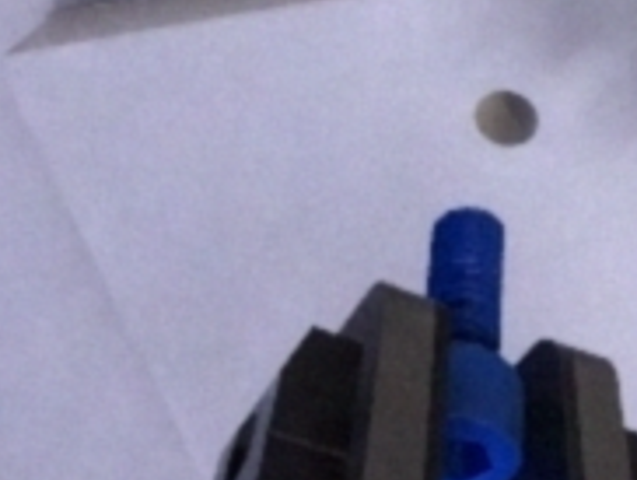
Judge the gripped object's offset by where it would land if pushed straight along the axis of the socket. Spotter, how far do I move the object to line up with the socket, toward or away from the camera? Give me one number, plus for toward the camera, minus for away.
-2.7 mm
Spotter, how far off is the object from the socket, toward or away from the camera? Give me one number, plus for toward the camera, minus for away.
+2.7 mm
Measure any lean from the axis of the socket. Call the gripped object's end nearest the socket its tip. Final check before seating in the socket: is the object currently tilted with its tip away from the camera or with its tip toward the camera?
It is tilted with its tip 5.4° toward the camera.
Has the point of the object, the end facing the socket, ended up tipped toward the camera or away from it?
Toward the camera
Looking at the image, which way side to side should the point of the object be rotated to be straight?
Right
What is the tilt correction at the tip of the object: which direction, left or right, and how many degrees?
Right, 9.3°
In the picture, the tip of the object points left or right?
left
